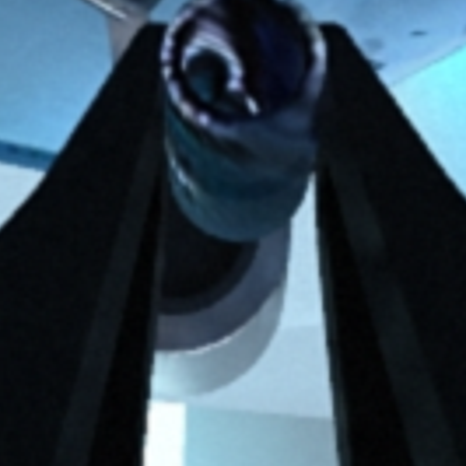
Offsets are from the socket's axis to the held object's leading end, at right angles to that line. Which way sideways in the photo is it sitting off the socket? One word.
right

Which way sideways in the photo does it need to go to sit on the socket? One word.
left

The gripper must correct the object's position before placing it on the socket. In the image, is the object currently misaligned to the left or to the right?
To the right

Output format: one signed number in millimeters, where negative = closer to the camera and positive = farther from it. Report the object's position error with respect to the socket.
-9

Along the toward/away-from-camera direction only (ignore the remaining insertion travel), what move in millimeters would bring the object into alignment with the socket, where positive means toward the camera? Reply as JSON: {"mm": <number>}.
{"mm": -9}
